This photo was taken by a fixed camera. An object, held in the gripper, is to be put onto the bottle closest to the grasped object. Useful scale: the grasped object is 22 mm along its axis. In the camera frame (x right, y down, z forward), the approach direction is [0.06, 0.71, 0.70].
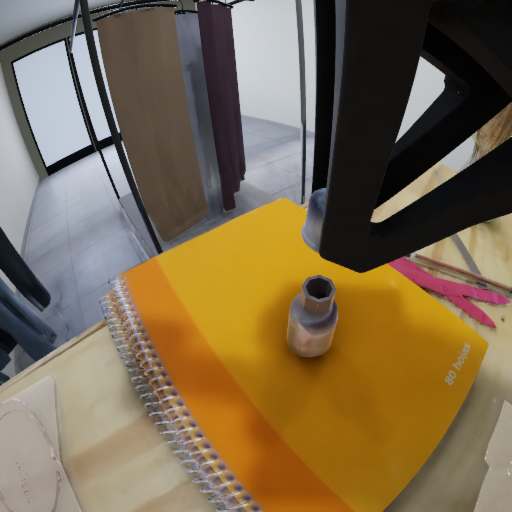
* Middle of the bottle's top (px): (318, 287)
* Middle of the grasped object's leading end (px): (329, 237)
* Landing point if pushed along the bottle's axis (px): (320, 287)
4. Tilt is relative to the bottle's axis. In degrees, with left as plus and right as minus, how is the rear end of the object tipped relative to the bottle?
-5°
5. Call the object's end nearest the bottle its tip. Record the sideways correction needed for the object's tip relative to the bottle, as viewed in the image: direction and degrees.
Right, 5°
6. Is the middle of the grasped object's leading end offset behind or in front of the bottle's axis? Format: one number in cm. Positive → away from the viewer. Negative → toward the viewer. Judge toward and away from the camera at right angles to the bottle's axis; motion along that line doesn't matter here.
0.05
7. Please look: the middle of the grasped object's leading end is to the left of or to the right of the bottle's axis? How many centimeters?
Right, 0.03 cm
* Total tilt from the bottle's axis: 5°
